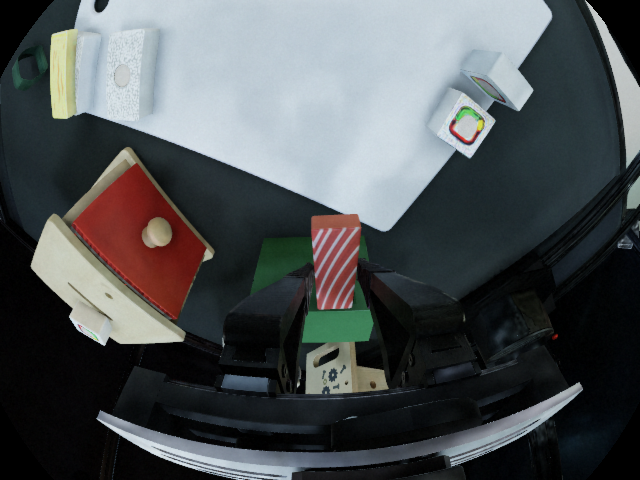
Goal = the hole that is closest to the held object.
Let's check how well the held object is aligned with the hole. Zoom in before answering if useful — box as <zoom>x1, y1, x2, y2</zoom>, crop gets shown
<zoom>230, 180, 440, 390</zoom>
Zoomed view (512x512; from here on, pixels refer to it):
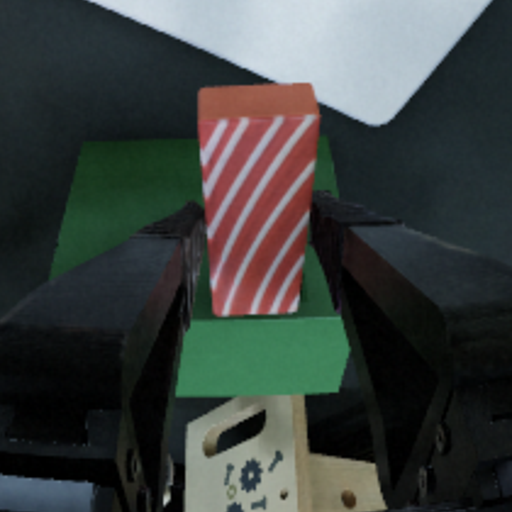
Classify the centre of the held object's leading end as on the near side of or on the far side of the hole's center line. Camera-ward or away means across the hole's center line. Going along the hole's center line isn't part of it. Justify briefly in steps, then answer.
Leading end at (254, 299), hole at (263, 285)
Gap along the axis ≈ 11.0 mm
Pushed straight in, it lands at (254, 319)
Its miss has a component of 33.9 px to the near side
Scale that way ≈ 2.64 px/mm
Offset = 33.9 / 2.64 = 12.8 mm
=> near side
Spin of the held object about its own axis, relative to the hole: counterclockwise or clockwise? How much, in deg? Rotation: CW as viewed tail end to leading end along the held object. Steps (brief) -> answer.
Across its leading end, its midline runs from (213, 301) to (295, 297)
Matched to the hole, that would run from (213, 300) to (295, 298)
So it's rolled about 2° counterclockwise
=> 2° counterclockwise
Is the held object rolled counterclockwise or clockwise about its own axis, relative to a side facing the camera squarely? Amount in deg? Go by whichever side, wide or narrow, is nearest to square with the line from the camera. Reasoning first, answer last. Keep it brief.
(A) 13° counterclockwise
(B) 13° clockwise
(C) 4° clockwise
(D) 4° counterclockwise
Across its leading end, its midline runs from (213, 301) to (295, 297)
Square to the camera, that would run from (213, 298) to (295, 299)
So it's rolled about 4° counterclockwise
=> D
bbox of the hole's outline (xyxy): [220, 266, 308, 304]
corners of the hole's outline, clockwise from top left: (220, 268), (304, 266), (308, 302), (220, 304)
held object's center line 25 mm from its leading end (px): (255, 248)
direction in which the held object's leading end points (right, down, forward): [0.04, 0.72, 0.69]
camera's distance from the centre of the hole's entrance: 19.5 cm
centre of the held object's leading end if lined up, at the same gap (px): (263, 264)
